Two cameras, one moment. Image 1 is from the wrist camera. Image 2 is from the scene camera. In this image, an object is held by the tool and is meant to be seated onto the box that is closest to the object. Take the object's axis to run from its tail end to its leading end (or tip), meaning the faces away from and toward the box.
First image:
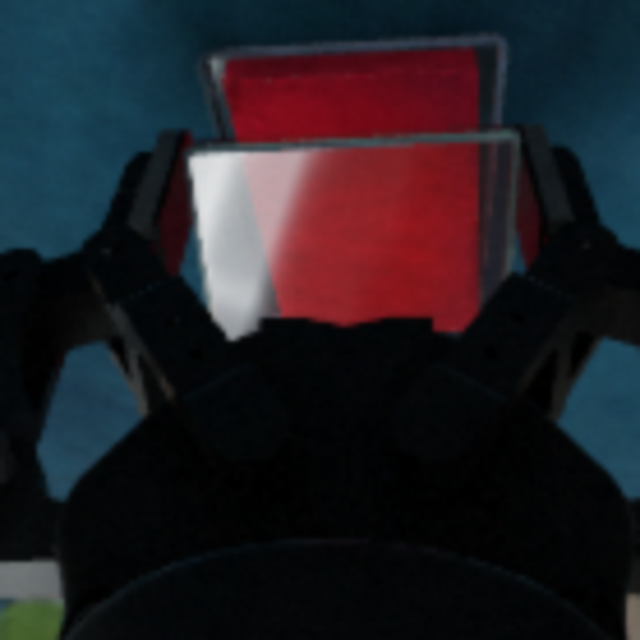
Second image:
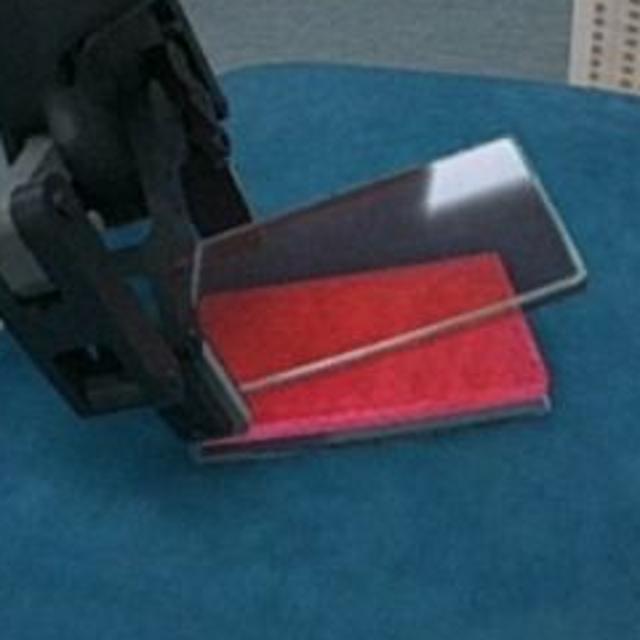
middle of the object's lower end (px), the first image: (364, 331)
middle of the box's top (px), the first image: (368, 223)
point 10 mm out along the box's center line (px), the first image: (367, 251)
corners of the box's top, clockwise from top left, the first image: (220, 79), (483, 66), (478, 331), (285, 335)
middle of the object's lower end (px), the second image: (366, 266)
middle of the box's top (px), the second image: (362, 335)
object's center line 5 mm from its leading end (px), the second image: (361, 255)
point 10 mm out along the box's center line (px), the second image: (360, 316)
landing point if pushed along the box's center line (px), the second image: (371, 335)
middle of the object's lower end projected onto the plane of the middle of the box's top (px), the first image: (365, 230)

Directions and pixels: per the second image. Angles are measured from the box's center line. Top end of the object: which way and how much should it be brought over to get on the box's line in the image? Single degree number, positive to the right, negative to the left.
16°

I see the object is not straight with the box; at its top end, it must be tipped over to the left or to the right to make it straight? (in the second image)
It must be tipped to the right.

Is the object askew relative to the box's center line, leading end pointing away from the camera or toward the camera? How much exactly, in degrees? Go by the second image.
toward, 1°

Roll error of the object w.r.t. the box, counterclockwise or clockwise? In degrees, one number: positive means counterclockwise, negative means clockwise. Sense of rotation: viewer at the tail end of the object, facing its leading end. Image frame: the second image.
-1
